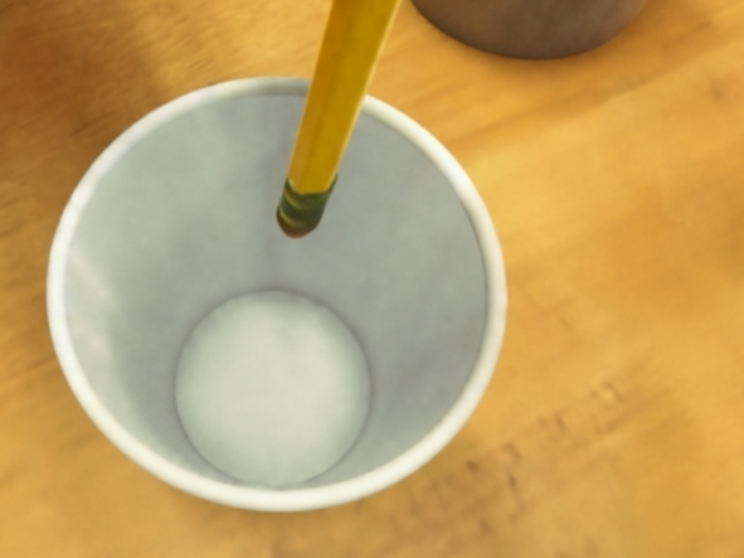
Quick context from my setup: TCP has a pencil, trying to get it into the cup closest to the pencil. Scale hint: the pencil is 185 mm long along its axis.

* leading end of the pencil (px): (297, 224)
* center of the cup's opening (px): (268, 264)
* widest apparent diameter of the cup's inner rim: 432 px
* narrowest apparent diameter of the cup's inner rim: 404 px
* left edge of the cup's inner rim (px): (60, 259)
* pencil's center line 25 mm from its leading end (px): (319, 156)
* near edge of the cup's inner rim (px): (262, 492)
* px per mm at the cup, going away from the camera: 4.8
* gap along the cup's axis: 8.2 mm
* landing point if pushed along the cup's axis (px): (296, 240)
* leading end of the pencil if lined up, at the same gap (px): (267, 249)

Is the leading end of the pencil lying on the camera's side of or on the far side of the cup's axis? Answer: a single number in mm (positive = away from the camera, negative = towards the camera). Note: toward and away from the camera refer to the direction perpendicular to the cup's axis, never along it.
5.2

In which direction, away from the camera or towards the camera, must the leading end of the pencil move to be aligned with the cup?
towards

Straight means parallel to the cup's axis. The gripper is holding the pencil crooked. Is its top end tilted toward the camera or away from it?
away

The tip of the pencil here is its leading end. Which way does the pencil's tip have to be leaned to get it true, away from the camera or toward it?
Away

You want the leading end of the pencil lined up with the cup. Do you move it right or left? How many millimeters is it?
5.4 mm left

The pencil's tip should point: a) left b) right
b

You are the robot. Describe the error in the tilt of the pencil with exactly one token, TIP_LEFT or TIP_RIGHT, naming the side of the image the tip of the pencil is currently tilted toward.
TIP_LEFT
